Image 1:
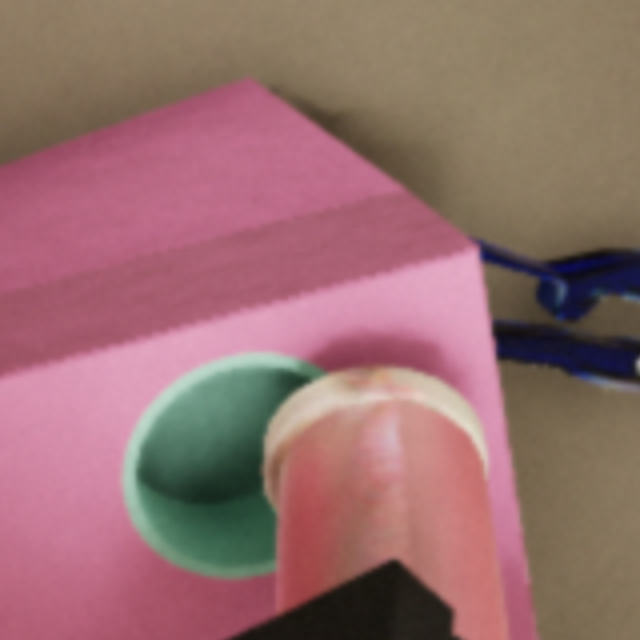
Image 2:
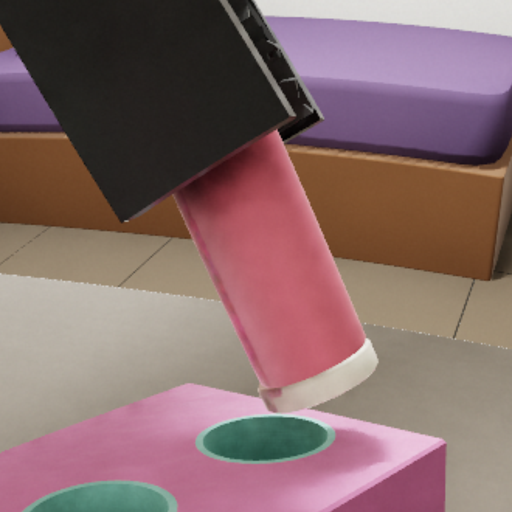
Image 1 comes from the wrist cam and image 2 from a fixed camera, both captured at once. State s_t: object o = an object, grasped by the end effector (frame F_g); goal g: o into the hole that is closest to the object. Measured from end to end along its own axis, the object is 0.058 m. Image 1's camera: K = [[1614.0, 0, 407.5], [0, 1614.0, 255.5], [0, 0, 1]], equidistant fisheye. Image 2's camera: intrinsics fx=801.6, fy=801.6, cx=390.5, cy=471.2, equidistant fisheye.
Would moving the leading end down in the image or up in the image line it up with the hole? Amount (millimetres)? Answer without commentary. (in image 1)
Down, 5.3 mm
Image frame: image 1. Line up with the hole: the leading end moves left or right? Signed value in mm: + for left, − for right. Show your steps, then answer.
Leading end at [374, 448], hole at [247, 468]
Gap along the axis ≈ 10.5 mm
Pushed straight in, it lands at [344, 408]
Its miss has a component of 98.5 px right
Scale that way ≈ 9.57 px/mm
Offset = 98.5 / 9.57 = 10.3 mm
Final answer: 10.3
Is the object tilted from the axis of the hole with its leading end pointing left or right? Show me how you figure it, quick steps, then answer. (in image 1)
Leading end at [374, 448]
10 mm back along its center line: [377, 517]
If it were straight, that would be at [406, 491]
The difference has a component of 27.2 px left
At about 10.56 px/mm, that's 27.2 / 10.56 = 2.6 mm
Its rear end leans asin(2.6 / 10) = 15° that way, so its leading end points right
Final answer: Right
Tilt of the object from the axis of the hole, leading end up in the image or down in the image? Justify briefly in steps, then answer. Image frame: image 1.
Leading end at [374, 448]
10 mm back along its center line: [377, 517]
If it were straight, that would be at [406, 491]
The difference has a component of 25.6 px down in the image
At about 9.82 px/mm, that's 25.6 / 9.82 = 2.6 mm
Its rear end leans asin(2.6 / 10) = 15° that way, so its leading end points up in the image
Final answer: Up
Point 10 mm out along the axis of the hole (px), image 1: [271, 510]
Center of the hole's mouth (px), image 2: [265, 436]
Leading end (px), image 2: [322, 385]
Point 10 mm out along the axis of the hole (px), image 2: [261, 383]
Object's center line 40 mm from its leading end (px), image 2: [226, 170]
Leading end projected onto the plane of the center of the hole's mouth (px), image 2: [324, 442]
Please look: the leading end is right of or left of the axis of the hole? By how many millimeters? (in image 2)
Right, 10.6 mm
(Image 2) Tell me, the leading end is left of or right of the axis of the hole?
Right
